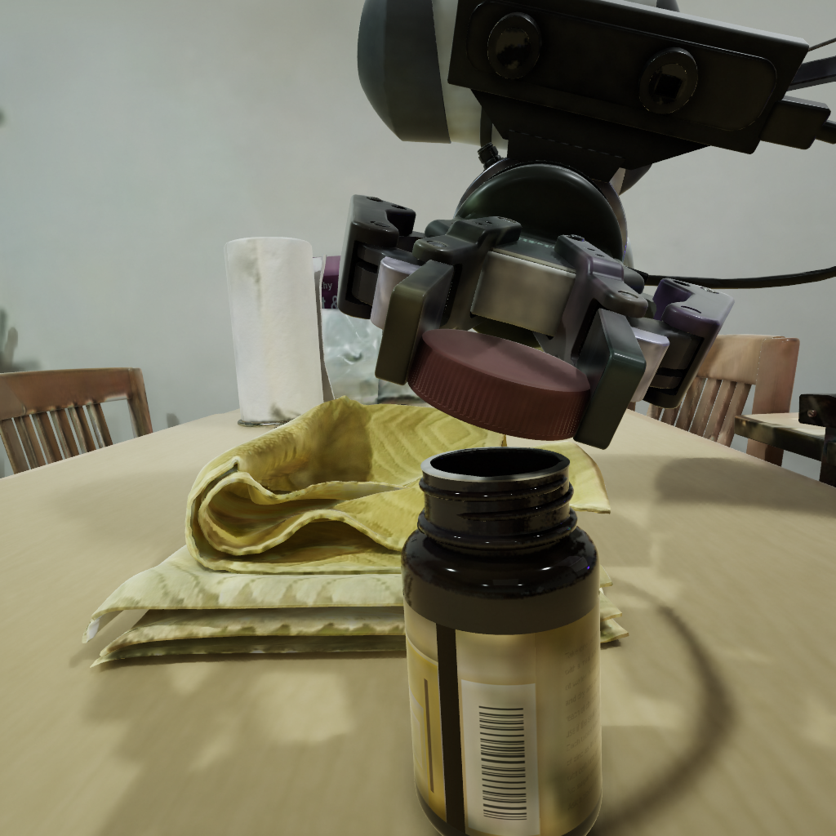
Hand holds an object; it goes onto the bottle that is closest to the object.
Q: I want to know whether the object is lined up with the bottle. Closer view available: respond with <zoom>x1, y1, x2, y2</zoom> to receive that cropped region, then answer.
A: <zoom>380, 300, 660, 580</zoom>
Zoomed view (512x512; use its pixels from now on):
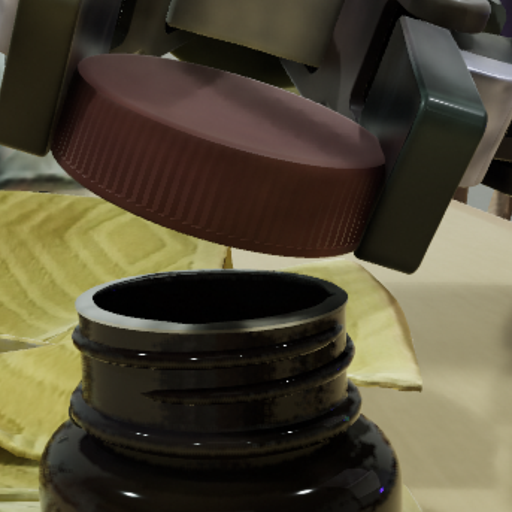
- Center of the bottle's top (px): (208, 294)
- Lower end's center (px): (207, 183)
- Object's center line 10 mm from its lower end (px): (230, 109)
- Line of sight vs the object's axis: 73°
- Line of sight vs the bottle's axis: 78°
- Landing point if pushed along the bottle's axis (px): (211, 293)
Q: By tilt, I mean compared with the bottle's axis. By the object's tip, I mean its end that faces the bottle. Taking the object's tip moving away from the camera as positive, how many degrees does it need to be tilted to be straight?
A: -12°
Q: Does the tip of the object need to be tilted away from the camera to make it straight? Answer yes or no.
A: no
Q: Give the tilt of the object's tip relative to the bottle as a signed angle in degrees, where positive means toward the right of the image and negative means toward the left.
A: -19°
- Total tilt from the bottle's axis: 22°
